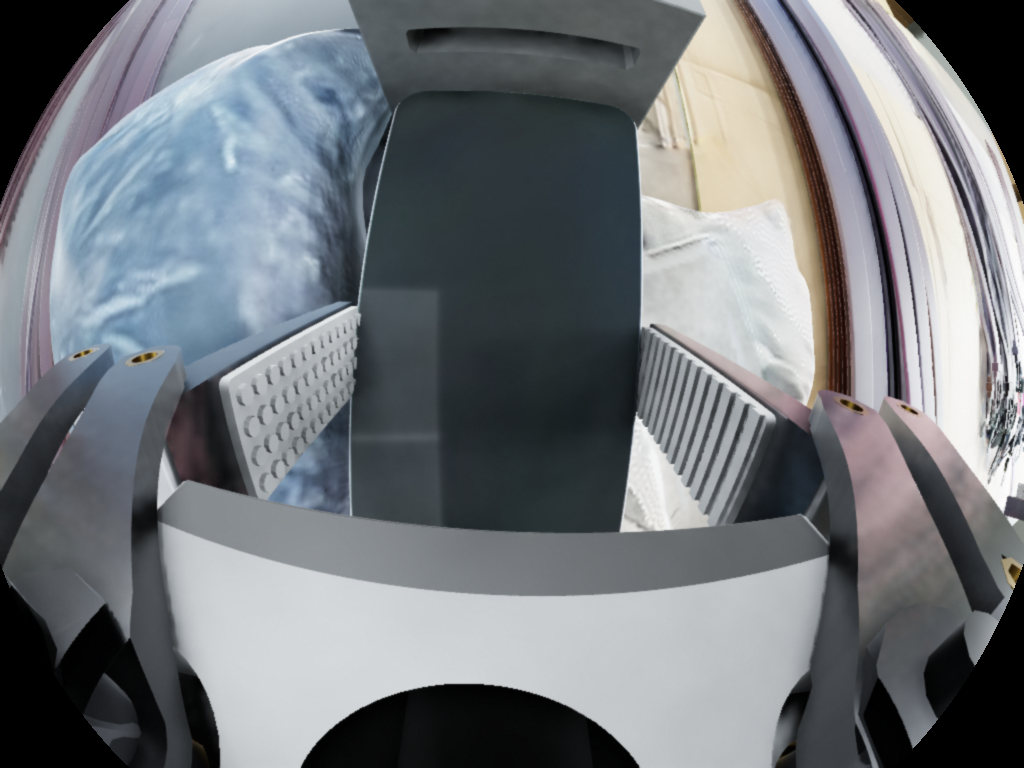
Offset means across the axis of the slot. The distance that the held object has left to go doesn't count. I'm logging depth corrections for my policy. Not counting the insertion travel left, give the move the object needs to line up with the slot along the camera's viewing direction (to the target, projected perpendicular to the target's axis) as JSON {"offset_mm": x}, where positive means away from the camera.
{"offset_mm": -7.1}
